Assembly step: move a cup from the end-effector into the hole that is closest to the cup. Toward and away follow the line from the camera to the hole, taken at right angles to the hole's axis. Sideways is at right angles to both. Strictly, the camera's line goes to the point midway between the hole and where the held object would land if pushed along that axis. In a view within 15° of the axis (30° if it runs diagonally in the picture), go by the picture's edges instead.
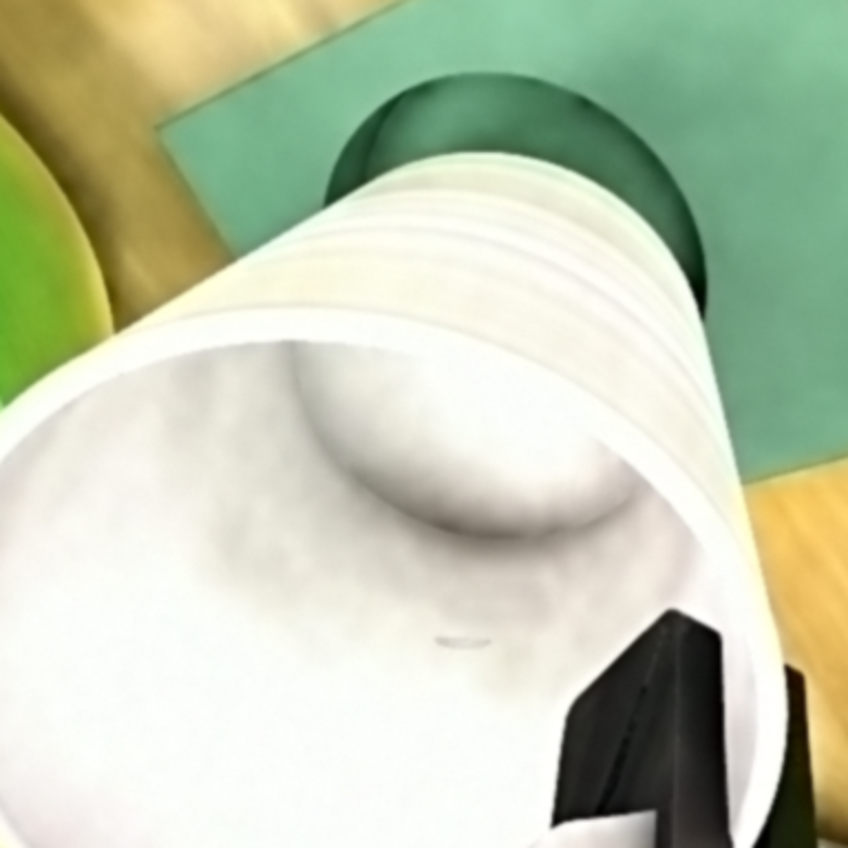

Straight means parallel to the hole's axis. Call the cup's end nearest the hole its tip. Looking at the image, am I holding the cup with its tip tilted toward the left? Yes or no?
Yes

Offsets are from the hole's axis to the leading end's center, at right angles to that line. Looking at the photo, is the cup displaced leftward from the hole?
No

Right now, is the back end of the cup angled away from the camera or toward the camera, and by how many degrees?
Toward the camera, 12 degrees

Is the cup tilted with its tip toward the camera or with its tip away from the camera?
It's tilted 12° with its tip away from the camera.
